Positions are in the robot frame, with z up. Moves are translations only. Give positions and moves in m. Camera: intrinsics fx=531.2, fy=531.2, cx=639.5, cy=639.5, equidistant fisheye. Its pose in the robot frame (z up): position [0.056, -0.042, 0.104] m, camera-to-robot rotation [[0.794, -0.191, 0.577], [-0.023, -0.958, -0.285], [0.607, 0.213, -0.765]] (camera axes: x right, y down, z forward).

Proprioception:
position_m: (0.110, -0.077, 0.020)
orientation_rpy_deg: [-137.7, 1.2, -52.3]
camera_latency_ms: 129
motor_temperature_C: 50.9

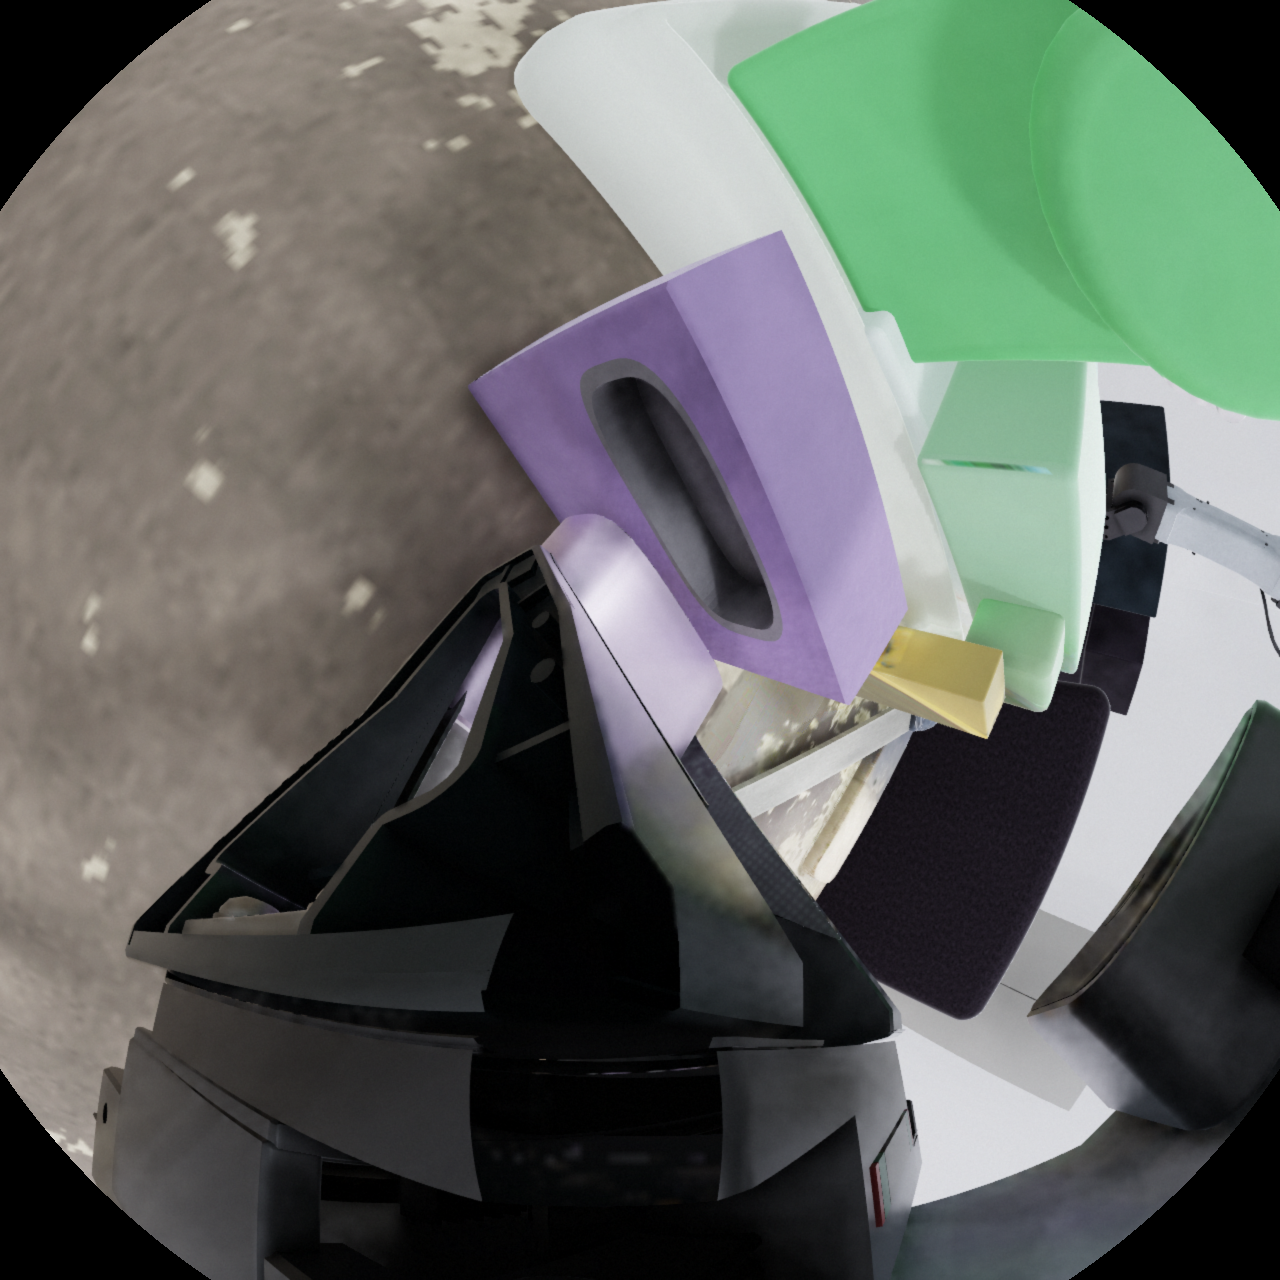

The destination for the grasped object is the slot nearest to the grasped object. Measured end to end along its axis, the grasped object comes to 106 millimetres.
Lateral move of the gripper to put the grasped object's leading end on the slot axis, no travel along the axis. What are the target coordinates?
(0.100, -0.062, 0.034)
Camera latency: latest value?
129 ms
